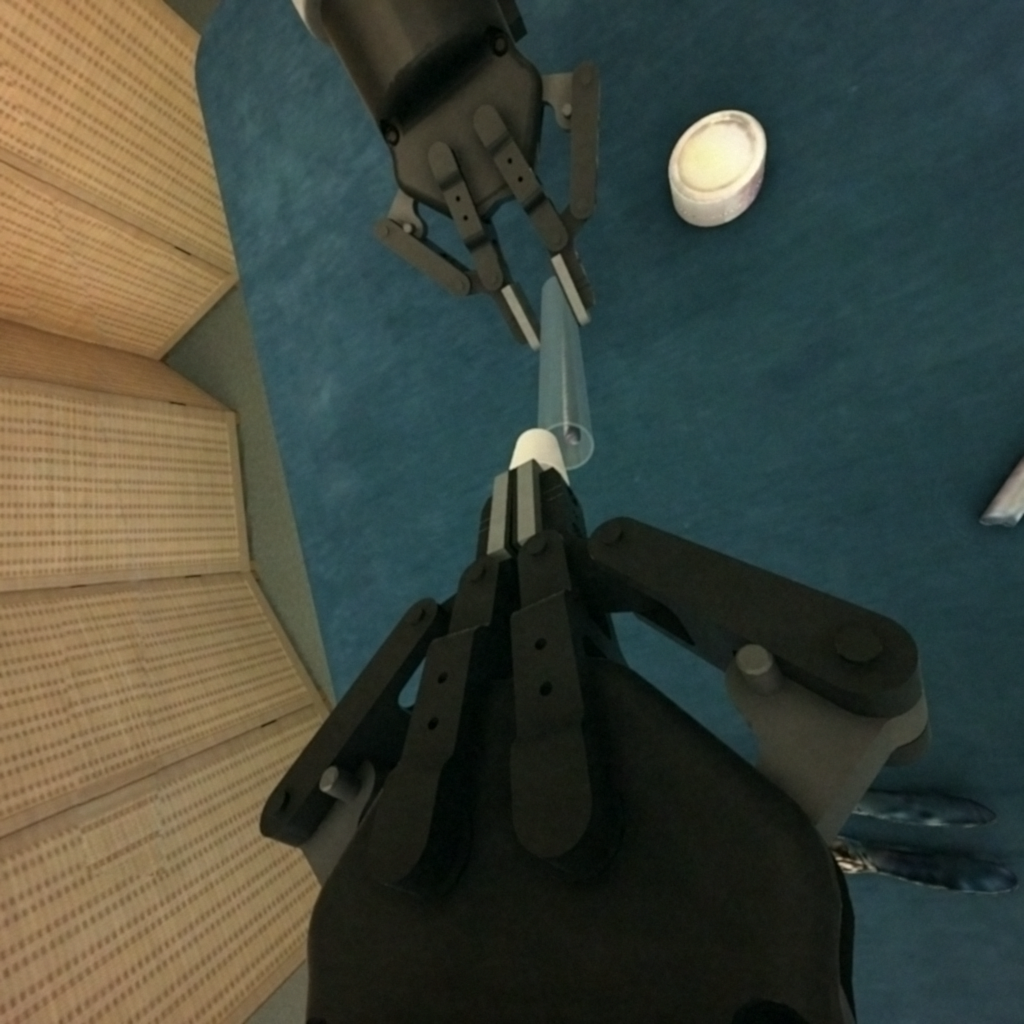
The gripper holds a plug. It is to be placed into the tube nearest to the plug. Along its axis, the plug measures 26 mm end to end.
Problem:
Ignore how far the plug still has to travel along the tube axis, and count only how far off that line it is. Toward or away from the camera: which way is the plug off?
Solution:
Toward the camera
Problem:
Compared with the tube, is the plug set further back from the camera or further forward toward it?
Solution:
Further forward
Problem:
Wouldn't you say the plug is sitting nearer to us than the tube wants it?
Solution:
Yes
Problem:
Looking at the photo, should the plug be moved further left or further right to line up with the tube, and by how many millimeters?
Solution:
Further right, 10.4 mm
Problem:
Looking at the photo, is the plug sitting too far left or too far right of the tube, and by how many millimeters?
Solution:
Too far left, 10.4 mm
